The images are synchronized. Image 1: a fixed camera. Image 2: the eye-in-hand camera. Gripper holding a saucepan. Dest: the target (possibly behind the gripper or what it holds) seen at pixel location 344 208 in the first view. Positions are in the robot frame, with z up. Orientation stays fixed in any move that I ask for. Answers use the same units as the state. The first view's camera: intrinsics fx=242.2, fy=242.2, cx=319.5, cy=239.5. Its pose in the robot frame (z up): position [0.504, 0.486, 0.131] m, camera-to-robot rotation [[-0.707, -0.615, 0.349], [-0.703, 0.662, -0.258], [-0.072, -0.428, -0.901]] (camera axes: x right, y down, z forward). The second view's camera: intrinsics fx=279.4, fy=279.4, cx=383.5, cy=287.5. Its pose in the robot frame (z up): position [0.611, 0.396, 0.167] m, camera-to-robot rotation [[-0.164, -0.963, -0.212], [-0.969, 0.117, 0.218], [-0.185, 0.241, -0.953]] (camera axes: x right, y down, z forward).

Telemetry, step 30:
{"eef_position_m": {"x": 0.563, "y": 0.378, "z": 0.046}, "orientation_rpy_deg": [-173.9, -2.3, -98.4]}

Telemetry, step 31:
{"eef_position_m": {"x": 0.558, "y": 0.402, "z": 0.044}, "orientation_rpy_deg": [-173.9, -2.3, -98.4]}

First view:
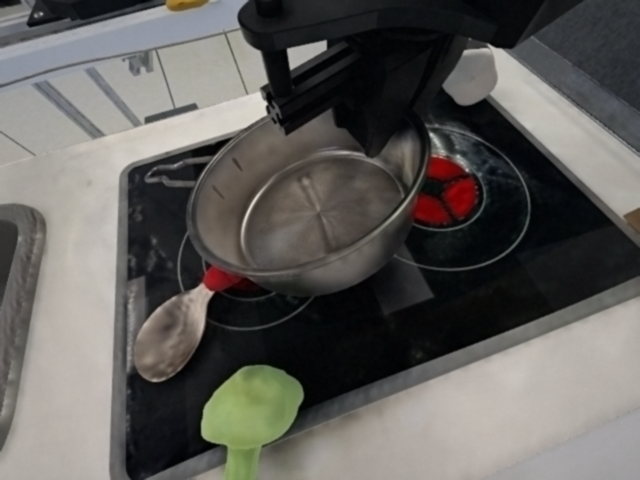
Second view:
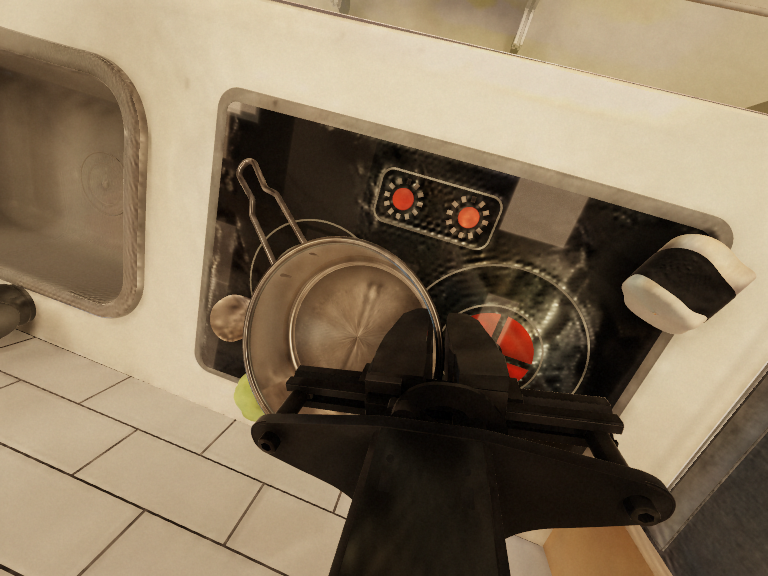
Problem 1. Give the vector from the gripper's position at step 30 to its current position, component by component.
{"x": -0.005, "y": 0.024, "z": -0.002}

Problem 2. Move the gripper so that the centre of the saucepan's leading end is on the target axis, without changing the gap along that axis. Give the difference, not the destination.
{"x": 0.003, "y": -0.022, "z": 0.000}

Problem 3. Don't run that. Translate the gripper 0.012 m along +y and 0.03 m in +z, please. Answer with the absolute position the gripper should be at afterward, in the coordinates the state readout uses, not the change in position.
{"x": 0.558, "y": 0.414, "z": 0.074}
